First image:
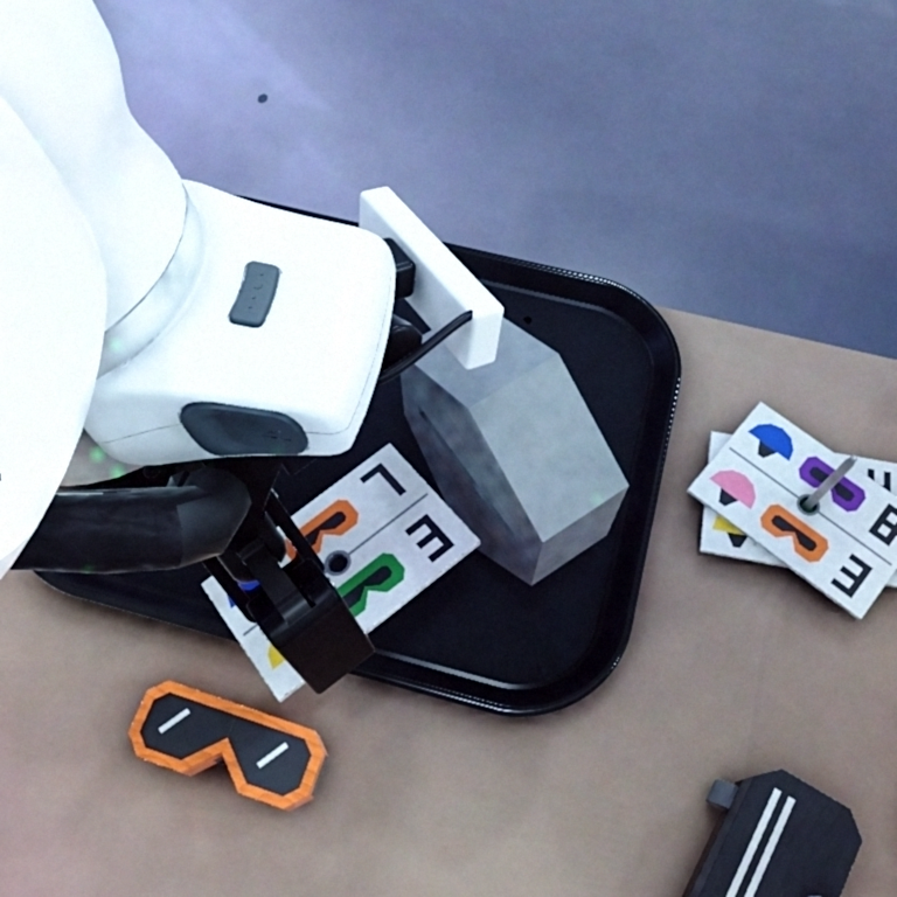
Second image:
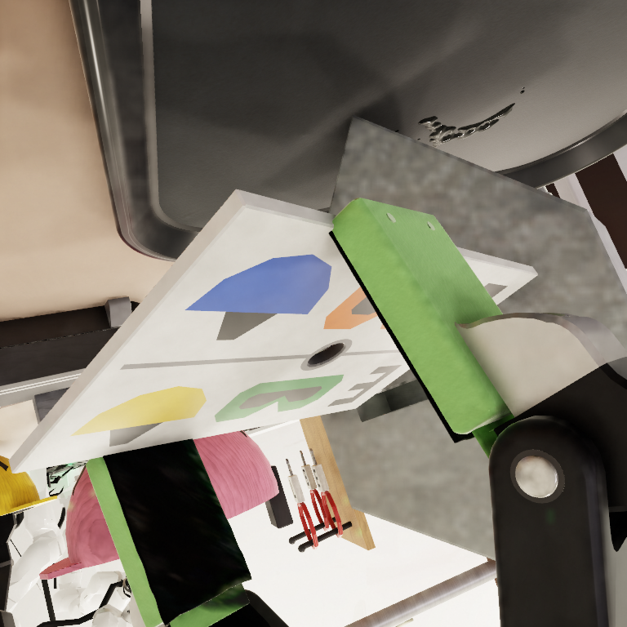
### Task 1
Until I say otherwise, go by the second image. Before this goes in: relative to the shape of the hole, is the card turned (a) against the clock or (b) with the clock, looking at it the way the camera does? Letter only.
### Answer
a
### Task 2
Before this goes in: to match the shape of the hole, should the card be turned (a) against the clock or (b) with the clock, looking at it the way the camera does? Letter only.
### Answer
b
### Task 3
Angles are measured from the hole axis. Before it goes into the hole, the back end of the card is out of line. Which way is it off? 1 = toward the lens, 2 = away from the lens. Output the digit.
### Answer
2
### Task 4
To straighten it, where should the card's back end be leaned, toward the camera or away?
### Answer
It should be leaned toward the camera.
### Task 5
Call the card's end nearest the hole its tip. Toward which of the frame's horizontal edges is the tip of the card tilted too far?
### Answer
Toward the bottom edge
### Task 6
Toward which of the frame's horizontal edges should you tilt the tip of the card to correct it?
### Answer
Toward the top edge
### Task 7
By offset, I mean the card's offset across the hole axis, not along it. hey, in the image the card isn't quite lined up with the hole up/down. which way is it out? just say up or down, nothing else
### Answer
up
